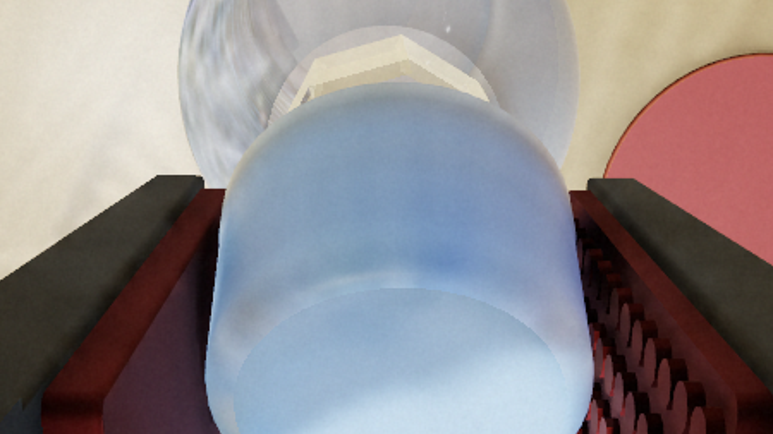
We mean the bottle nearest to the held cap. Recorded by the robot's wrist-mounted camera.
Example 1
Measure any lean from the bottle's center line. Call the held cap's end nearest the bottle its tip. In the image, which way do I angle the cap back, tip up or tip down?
Tip down
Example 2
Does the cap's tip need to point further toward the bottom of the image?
Yes
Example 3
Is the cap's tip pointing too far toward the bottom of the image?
No
